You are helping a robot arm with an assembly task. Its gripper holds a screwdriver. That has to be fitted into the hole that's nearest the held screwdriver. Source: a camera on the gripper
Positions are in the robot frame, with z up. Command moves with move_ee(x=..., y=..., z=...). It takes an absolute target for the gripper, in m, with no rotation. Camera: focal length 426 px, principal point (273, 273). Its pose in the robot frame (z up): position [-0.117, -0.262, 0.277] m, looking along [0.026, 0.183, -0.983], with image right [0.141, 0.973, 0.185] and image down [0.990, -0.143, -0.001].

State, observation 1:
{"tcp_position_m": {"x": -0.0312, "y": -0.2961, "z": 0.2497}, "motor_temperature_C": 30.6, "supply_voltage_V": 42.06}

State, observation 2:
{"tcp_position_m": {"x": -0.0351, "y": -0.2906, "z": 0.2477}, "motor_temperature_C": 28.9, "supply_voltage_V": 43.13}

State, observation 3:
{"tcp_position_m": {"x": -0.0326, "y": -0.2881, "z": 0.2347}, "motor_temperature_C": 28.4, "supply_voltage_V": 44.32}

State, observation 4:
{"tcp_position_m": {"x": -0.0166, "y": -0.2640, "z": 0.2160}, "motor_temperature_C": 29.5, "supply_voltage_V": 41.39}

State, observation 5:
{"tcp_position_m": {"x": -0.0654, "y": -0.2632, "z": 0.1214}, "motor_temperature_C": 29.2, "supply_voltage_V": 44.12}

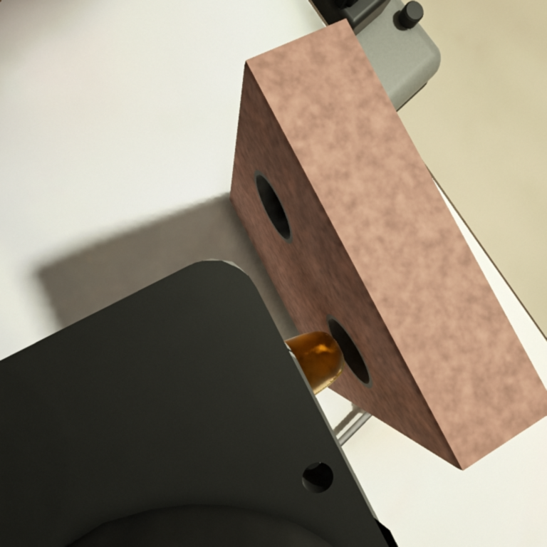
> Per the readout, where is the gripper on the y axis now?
-0.2632
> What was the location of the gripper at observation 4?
{"x": -0.0166, "y": -0.2640, "z": 0.2160}
